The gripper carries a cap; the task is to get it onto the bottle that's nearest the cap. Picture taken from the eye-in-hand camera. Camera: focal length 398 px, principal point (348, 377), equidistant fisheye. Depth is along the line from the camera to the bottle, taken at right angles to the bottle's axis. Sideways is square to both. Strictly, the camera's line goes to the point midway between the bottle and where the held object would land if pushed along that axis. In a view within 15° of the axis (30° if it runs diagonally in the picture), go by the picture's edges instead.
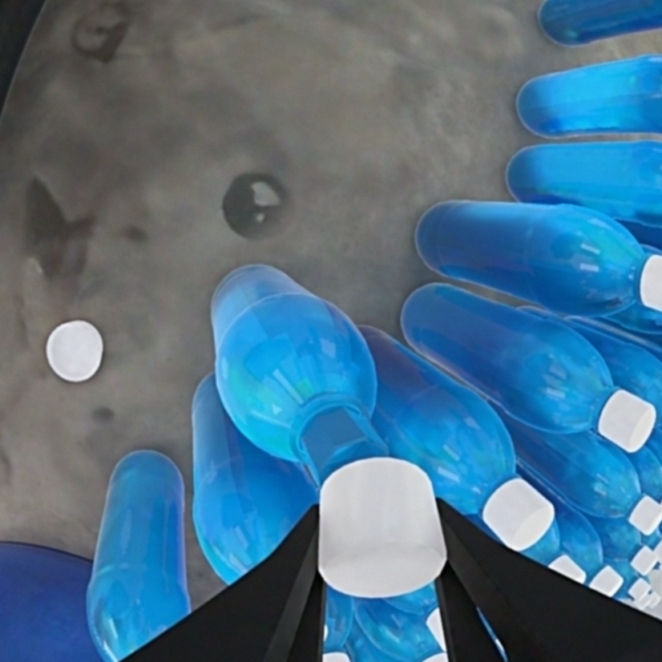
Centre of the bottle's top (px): (355, 471)
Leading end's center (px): (376, 496)
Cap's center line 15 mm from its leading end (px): (380, 542)
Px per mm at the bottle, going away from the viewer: 2.4
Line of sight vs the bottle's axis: 42°
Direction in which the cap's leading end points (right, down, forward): [-0.03, -0.55, 0.83]
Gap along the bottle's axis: 0.0177 m
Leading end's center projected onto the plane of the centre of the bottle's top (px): (353, 462)
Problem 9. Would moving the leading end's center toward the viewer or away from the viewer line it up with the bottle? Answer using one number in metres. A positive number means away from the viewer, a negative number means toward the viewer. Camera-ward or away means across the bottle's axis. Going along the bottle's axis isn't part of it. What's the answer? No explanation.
0.0036
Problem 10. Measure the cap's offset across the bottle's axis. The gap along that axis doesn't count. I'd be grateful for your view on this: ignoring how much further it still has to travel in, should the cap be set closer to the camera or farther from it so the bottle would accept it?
farther
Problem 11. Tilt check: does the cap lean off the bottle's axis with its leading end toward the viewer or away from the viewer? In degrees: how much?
Toward, 1°
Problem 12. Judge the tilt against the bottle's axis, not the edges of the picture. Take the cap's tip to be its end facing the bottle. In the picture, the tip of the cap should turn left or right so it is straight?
left
